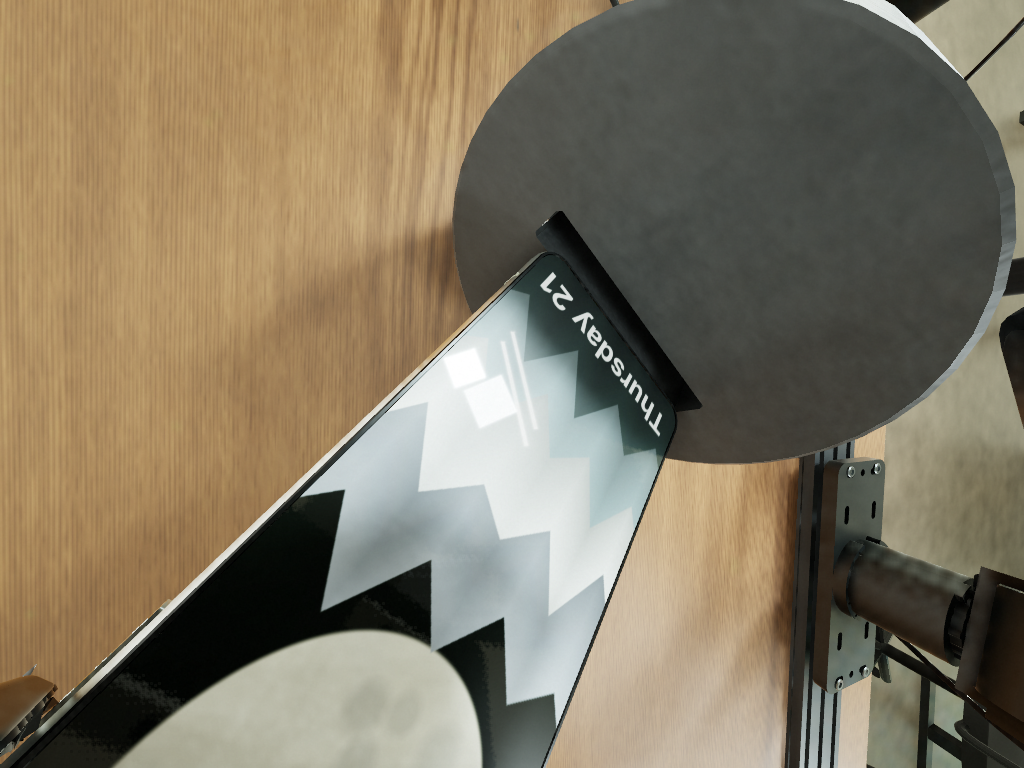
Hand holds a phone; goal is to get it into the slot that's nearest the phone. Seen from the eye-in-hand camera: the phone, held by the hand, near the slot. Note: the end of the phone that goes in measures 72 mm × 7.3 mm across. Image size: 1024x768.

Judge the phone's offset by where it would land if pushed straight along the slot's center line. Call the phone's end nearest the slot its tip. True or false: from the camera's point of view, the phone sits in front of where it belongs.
False
